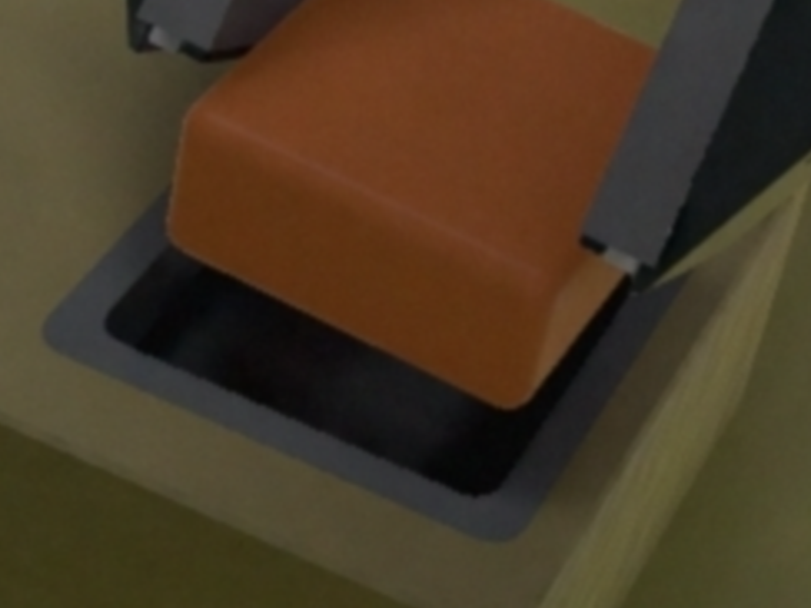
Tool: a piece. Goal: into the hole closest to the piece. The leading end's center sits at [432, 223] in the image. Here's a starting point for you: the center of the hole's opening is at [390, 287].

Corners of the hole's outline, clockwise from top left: [303, 94], [660, 248], [488, 506], [91, 330]
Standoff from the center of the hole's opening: 7.4 mm
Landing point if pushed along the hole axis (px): [418, 290]
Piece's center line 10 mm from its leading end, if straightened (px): [452, 130]
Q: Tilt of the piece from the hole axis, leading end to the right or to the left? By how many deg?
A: 1° left
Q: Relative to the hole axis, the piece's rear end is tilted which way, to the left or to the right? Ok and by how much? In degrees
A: 1° right
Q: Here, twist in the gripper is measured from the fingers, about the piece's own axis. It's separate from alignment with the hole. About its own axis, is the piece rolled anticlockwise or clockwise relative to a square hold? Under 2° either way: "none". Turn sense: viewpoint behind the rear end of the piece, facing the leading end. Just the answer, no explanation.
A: none
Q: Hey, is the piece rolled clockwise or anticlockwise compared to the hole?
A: Clockwise
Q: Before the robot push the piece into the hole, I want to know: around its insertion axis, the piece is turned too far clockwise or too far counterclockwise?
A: Too far clockwise
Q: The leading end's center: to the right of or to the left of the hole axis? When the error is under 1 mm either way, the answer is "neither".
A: Right
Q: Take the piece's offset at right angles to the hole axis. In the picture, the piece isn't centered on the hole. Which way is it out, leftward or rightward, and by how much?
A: Rightward, 2.3 mm
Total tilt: 1°
